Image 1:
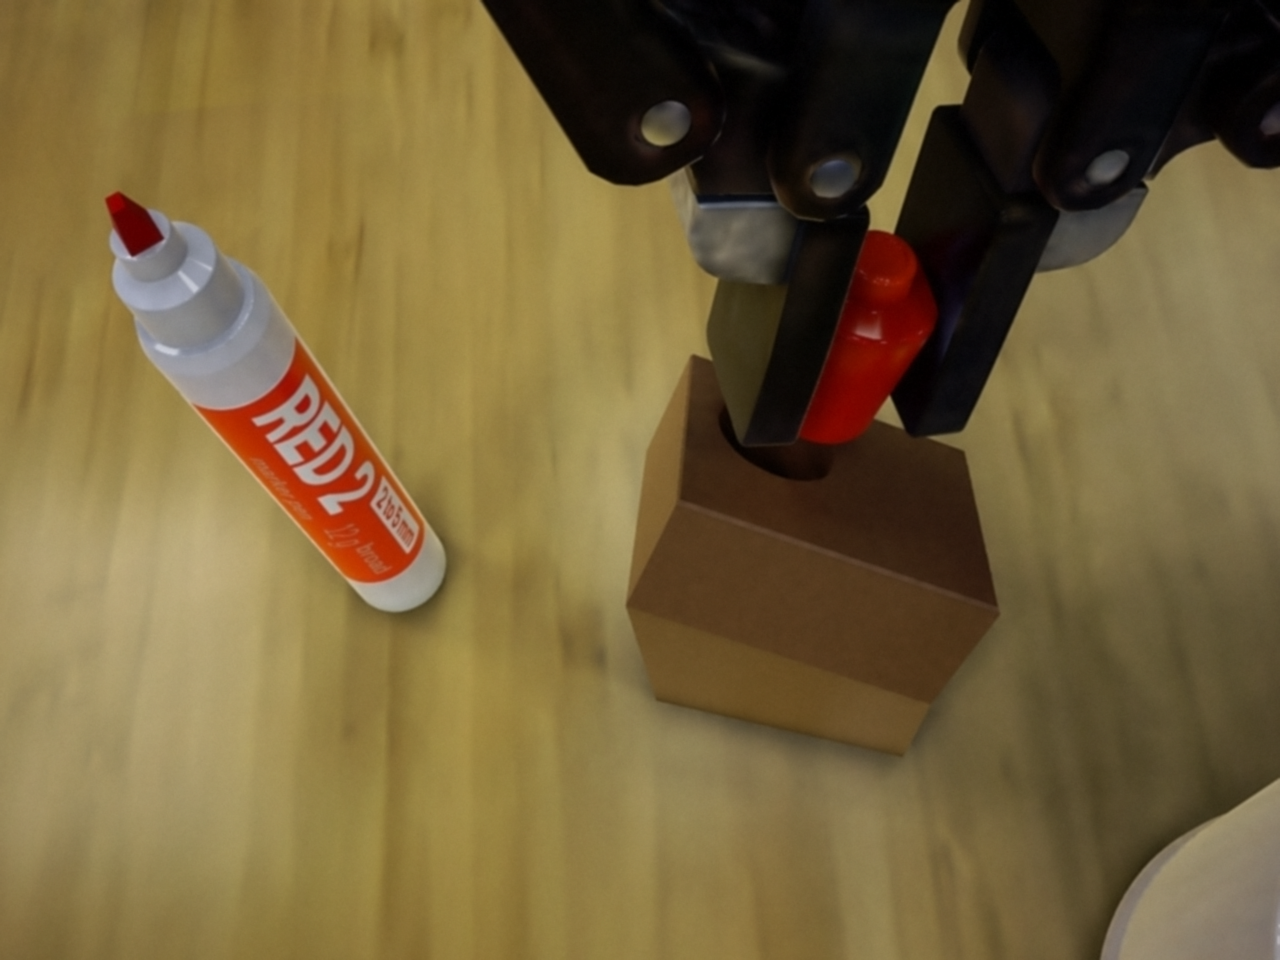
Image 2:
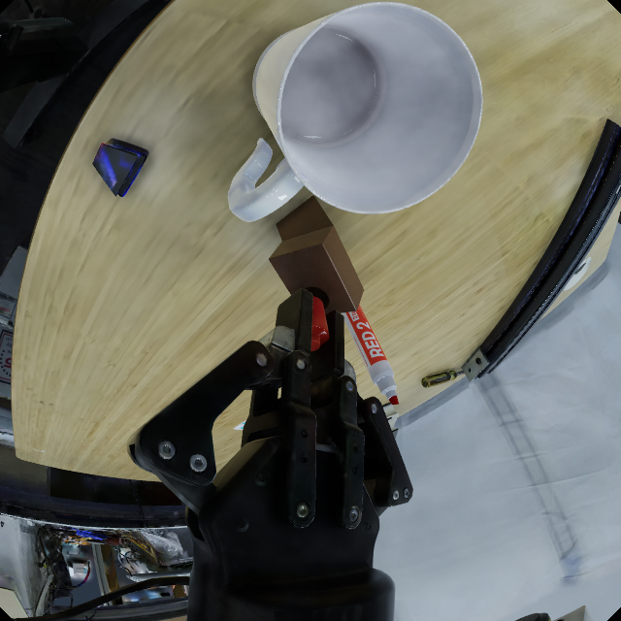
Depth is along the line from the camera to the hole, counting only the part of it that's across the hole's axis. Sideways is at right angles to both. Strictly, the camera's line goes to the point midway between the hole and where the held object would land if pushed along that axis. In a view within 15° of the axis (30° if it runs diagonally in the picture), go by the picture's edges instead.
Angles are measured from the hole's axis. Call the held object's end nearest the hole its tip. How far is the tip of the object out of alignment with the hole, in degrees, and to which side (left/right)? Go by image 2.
20 degrees, left

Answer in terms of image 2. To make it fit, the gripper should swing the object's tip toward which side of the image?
Right

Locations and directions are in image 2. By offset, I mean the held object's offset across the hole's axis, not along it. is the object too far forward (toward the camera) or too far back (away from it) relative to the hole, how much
too far forward, 2 mm

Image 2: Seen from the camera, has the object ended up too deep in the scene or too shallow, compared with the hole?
Too shallow

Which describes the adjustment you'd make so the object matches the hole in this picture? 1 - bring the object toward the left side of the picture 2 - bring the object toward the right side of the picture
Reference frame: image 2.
2

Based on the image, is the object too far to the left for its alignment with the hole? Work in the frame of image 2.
Yes

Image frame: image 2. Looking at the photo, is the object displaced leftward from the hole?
Yes

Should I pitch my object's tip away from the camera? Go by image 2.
No.

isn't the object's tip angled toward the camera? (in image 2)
no

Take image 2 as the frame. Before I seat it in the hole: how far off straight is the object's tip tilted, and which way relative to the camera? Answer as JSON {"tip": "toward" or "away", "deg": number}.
{"tip": "away", "deg": 8}
